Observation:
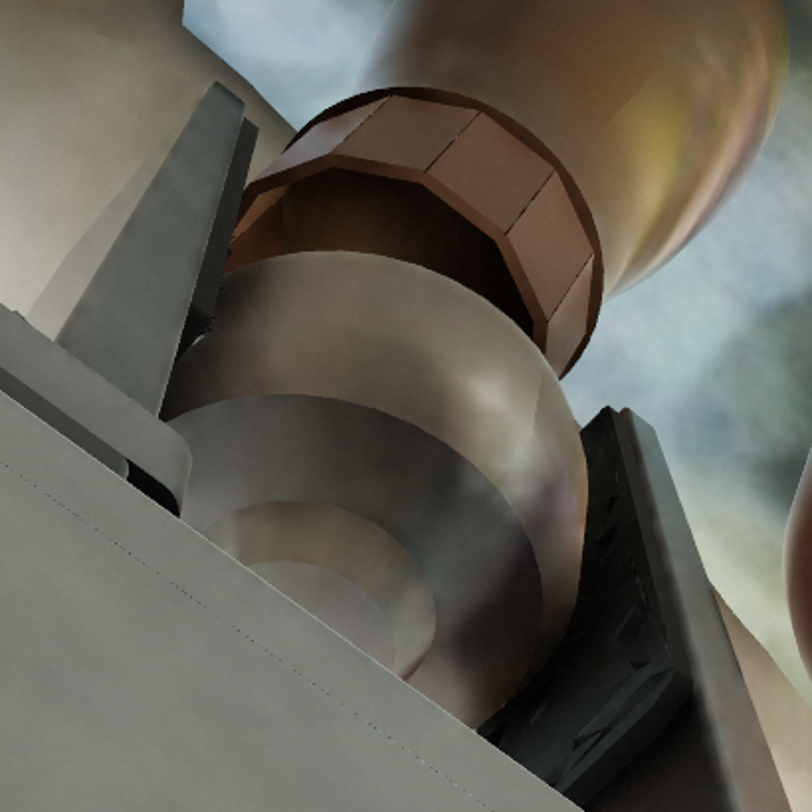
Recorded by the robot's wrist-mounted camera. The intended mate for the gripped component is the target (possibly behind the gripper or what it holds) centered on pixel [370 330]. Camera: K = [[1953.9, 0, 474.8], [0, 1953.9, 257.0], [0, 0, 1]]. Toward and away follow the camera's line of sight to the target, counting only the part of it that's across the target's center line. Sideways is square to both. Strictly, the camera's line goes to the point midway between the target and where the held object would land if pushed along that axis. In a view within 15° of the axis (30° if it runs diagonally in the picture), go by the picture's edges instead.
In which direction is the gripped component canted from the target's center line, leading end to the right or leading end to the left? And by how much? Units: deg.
Left, 12°

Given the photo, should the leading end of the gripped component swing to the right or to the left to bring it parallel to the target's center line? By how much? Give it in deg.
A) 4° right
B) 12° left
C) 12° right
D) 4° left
C
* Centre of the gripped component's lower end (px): (351, 451)
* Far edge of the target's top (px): (278, 448)
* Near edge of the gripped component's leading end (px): (478, 289)
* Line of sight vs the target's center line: 33°
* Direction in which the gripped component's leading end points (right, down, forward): [0.11, -0.48, 0.87]
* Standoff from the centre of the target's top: 20.2 mm
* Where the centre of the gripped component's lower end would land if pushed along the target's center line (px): (425, 352)
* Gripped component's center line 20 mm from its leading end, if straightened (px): (261, 570)
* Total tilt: 12°
